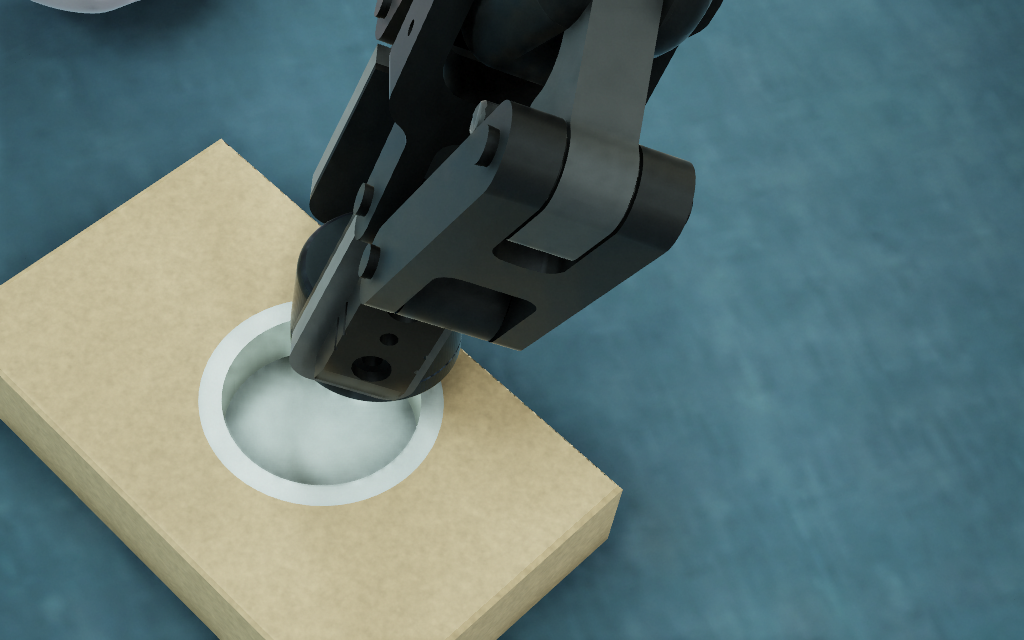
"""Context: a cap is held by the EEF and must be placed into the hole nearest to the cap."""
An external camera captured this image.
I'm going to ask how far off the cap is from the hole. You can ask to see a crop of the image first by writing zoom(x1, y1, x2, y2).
zoom(100, 60, 680, 640)
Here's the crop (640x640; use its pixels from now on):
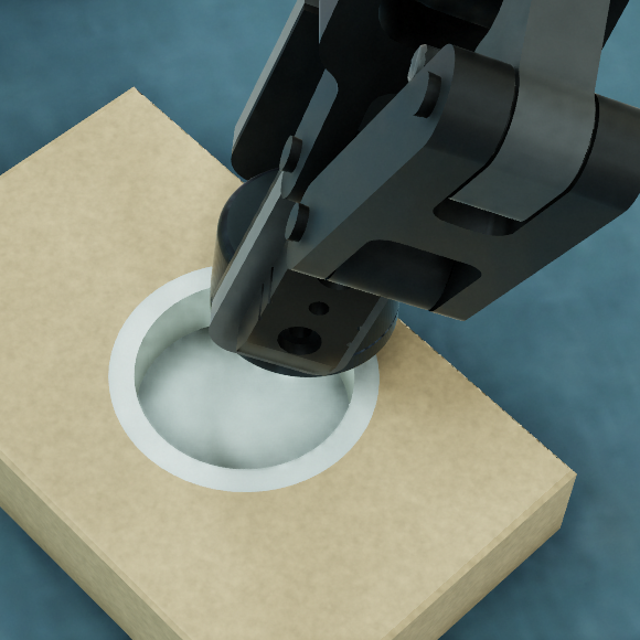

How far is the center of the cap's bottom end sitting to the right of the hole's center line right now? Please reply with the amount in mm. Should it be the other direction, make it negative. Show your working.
Bottom at (304, 305), hole at (244, 373)
Gap along the axis ≈ 2.9 mm
Pushed straight in, it lands at (303, 315)
Its miss has a component of 54.5 px to the right
Scale that way ≈ 6.19 px/mm
Offset = 54.5 / 6.19 = 8.8 mm
Answer: 8.8

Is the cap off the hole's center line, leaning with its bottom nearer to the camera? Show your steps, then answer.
Bottom at (304, 305)
10 mm back along its center line: (307, 264)
If it were straight, that would be at (307, 270)
The difference has a component of 5.5 px further from the camera
At about 5.14 px/mm, that's 5.5 / 5.14 = 1.1 mm
Its tail end leans asin(1.1 / 10) = 6° that way, so its bottom points nearer to the camera
Answer: Yes

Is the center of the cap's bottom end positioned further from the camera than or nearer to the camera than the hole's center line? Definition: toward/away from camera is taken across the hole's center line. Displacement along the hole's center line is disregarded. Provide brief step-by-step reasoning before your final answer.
Bottom at (304, 305), hole at (244, 373)
Gap along the axis ≈ 2.9 mm
Pushed straight in, it lands at (303, 315)
Its miss has a component of 62.0 px further from the camera
Scale that way ≈ 5.17 px/mm
Offset = 62.0 / 5.17 = 12.0 mm
Answer: Further

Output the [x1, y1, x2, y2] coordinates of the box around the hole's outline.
[134, 283, 354, 469]

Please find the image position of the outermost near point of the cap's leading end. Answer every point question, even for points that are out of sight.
(300, 379)

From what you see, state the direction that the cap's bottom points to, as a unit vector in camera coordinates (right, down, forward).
[-0.11, 0.65, 0.75]

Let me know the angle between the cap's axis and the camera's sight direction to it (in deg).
40
